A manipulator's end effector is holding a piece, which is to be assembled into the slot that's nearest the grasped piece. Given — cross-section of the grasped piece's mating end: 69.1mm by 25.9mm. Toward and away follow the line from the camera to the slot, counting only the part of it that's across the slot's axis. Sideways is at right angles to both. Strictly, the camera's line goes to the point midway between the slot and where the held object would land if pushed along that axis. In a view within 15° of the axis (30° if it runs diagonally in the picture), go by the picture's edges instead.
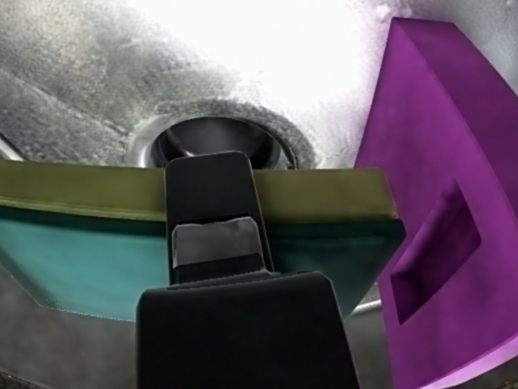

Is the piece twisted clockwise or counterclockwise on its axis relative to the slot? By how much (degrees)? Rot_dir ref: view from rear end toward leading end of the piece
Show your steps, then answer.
Across its leading end, its midline runs from (358, 227) to (371, 291)
Matched to the slot, that would run from (358, 227) to (371, 291)
So it's rolled about 0°
Final answer: 0°
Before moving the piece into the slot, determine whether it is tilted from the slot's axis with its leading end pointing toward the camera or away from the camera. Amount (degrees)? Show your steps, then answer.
If it were straight, the piece would be seen about 72° from end-on
It's seen about 71° from end-on
Its rear end leans 72 - 71 = 1° toward the camera, so its leading end points away from the camera
Final answer: Away, 1°
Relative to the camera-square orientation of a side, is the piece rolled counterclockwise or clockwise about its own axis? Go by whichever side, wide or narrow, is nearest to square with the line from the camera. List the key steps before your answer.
Across its leading end, its midline runs from (358, 227) to (371, 291)
Square to the camera, that would run from (363, 221) to (365, 294)
So it's rolled about 28° counterclockwise
Final answer: Counterclockwise
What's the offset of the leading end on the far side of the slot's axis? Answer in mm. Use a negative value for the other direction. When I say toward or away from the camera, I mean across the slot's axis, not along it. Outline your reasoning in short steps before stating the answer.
Leading end at (365, 258), slot at (425, 262)
Gap along the axis ≈ 25.3 mm
Pushed straight in, it lands at (429, 251)
Its miss has a component of 4.3 px toward the camera
Scale that way ≈ 1.25 px/mm
Offset = 4.3 / 1.25 = 3.4 mm
Final answer: -3.4
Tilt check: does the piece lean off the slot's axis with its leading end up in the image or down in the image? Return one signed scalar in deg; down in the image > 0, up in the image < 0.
-1
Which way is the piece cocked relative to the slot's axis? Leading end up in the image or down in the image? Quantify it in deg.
Up, 1°
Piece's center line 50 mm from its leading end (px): (217, 262)
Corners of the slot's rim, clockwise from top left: (453, 172), (482, 241), (399, 327), (389, 274)
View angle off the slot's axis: 62°
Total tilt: 1°
